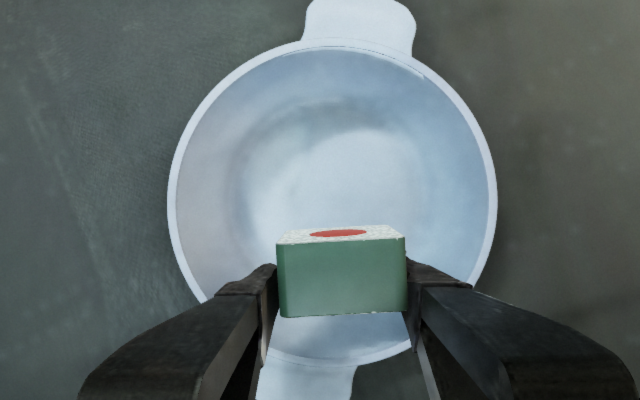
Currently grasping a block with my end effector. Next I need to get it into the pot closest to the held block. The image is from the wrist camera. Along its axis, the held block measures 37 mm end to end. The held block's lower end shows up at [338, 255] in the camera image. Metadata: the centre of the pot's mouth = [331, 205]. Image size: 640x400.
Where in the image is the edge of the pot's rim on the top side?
[331, 45]
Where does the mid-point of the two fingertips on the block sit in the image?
[339, 269]
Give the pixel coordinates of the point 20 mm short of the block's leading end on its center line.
[340, 266]
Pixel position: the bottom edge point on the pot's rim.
[331, 359]
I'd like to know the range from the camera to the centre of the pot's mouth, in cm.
16.0 cm
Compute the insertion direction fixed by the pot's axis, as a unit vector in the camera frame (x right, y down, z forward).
[0.01, -0.05, 1.00]
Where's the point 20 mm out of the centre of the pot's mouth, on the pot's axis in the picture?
[332, 208]
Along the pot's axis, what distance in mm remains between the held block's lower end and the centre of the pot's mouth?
Unclear from nearly end-on: probably 0 to 15 mm. A look from the side would help.
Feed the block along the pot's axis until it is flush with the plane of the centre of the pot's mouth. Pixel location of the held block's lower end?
[338, 255]
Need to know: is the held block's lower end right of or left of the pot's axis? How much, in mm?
2.5 mm right
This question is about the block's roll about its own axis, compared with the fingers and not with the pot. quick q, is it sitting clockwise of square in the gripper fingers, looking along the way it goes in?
no
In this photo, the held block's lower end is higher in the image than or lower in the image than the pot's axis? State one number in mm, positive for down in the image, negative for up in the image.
18.5
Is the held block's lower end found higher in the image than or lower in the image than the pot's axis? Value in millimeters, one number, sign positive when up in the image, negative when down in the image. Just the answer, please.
-18.5
